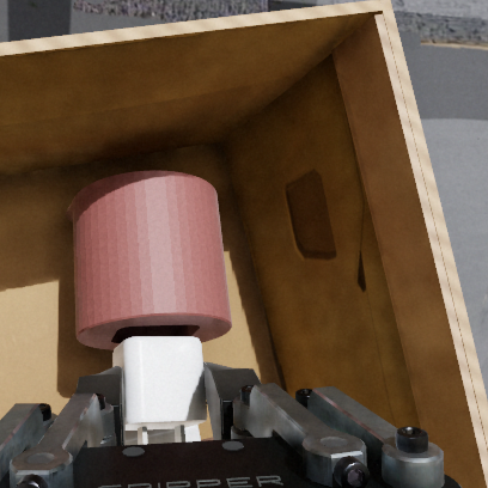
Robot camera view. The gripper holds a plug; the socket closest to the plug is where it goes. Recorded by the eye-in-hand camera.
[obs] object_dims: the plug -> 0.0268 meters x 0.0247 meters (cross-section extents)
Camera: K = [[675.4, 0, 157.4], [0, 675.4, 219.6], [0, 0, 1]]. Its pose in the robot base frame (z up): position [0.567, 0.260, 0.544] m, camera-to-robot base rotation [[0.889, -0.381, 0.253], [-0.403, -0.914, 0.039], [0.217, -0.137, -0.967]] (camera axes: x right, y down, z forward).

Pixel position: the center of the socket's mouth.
[154, 334]
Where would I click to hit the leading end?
[155, 342]
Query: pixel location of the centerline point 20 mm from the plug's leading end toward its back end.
[159, 402]
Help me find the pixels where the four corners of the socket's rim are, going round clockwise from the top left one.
[119, 326], [203, 324], [185, 341], [109, 344]
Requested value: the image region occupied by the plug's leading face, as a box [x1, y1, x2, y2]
[113, 334, 199, 349]
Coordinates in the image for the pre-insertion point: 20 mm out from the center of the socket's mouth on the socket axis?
[158, 393]
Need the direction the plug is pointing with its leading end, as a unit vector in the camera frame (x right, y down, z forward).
[-0.06, -0.93, 0.37]
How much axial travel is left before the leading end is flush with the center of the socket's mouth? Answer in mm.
3.8 mm
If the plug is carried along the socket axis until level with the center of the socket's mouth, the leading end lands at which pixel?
[155, 331]
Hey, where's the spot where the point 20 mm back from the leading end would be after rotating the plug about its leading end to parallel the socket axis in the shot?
[160, 402]
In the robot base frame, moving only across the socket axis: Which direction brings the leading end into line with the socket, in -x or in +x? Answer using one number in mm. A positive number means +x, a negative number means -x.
0.3
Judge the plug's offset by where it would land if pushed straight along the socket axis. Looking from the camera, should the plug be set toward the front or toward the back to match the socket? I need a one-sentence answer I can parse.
It should be set toward the back.
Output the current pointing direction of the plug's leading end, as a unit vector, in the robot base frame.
[0.39, 0.89, -0.24]
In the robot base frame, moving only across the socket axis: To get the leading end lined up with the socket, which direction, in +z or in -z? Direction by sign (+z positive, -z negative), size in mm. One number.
-4.9
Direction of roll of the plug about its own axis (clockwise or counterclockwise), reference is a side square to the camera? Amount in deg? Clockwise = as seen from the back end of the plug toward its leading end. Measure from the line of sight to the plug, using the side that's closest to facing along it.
17 deg clockwise
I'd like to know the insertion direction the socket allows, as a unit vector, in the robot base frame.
[0.38, 0.89, -0.25]
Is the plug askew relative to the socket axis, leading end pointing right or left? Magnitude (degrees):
1 deg right
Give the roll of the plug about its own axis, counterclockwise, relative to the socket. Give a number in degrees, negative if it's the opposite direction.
-5
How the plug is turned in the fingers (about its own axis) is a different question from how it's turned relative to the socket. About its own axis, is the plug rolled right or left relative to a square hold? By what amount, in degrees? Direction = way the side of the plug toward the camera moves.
15 deg right
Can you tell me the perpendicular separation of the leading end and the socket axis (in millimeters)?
5.1
